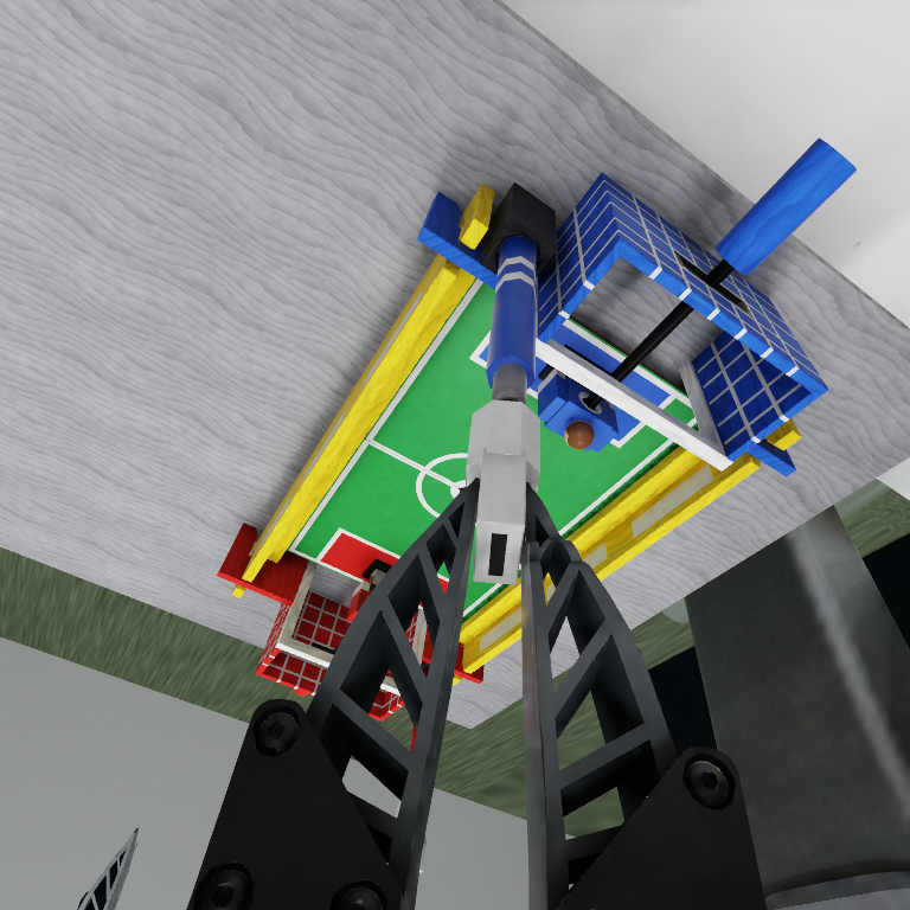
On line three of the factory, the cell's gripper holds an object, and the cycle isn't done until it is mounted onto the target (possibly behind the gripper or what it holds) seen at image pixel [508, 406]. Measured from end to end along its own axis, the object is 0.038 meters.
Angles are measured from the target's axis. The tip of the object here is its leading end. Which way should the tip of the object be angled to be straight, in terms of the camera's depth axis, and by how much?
Away from the camera, 4°
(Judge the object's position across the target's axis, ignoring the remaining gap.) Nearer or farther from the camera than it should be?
farther
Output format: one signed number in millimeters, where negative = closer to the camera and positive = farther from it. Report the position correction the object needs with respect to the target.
-4.0
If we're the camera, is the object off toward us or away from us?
away from us
